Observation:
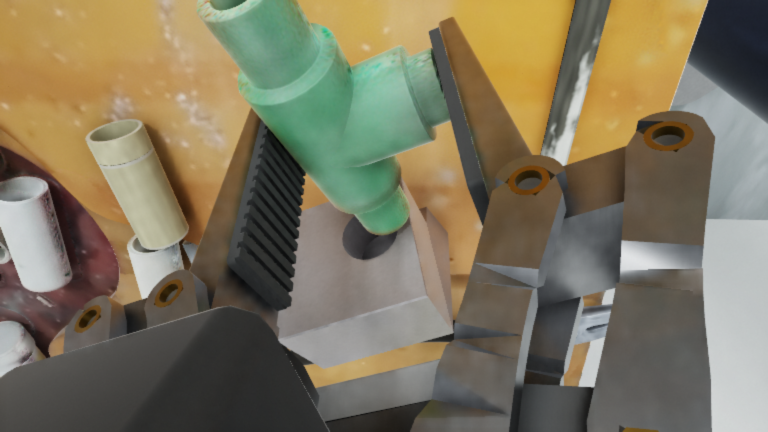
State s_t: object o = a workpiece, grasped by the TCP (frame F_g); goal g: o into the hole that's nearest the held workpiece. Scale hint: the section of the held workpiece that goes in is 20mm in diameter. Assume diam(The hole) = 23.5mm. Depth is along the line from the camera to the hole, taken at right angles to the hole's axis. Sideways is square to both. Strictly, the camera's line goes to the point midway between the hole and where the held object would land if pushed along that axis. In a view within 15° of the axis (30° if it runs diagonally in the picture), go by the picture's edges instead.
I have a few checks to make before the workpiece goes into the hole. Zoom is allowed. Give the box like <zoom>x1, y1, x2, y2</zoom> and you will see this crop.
<zoom>220, 70, 480, 330</zoom>
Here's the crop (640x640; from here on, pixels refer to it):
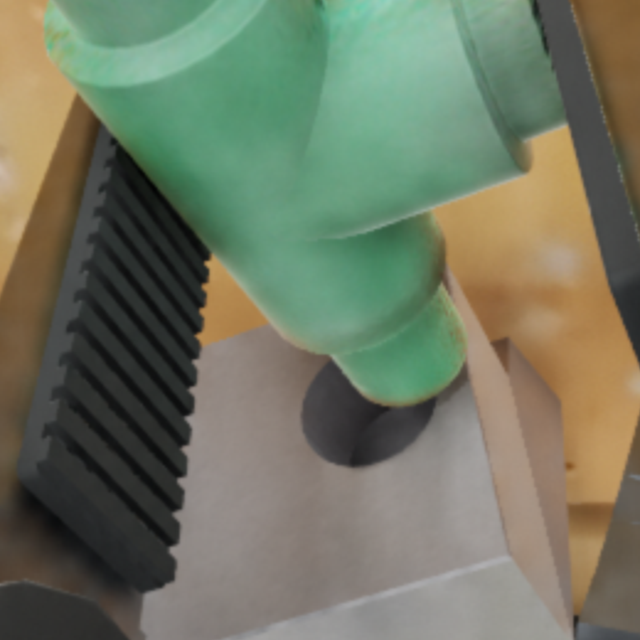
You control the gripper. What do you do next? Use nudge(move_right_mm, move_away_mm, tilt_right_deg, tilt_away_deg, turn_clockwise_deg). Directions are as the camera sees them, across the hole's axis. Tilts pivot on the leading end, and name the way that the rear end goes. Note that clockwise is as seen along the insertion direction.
nudge(-9.7, 0.5, 1, 4, 0)
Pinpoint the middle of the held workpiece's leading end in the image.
(407, 351)
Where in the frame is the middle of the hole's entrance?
(368, 401)
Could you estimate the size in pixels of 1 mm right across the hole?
6.2
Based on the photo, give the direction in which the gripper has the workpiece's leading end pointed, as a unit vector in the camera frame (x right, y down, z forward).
[0.32, 0.46, 0.83]
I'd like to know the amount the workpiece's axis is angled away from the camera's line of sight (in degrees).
35°
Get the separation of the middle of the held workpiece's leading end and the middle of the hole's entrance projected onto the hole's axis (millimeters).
5 mm
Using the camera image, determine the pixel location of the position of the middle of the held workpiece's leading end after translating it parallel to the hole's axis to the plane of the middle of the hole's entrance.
(419, 368)
